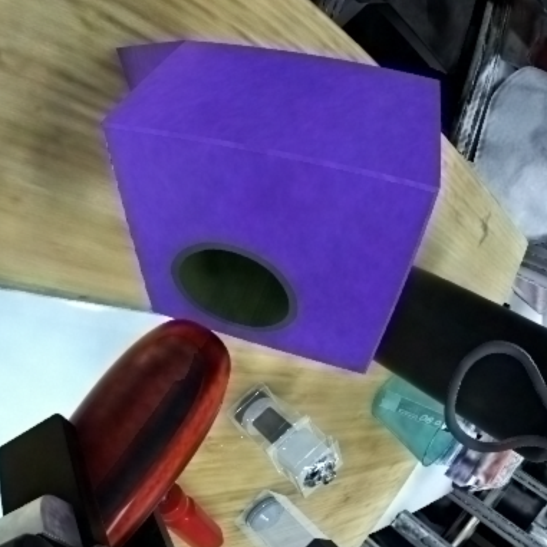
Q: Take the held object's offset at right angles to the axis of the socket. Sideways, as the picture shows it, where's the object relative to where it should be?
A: Too far left
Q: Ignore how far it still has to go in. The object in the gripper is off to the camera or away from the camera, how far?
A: Away from the camera, 6 mm.
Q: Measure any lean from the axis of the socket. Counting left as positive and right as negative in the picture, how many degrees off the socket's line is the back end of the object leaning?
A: 9°
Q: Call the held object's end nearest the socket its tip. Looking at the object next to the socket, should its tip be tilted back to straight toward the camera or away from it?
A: Its tip should be tilted back away from the camera.
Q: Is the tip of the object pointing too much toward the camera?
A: Yes
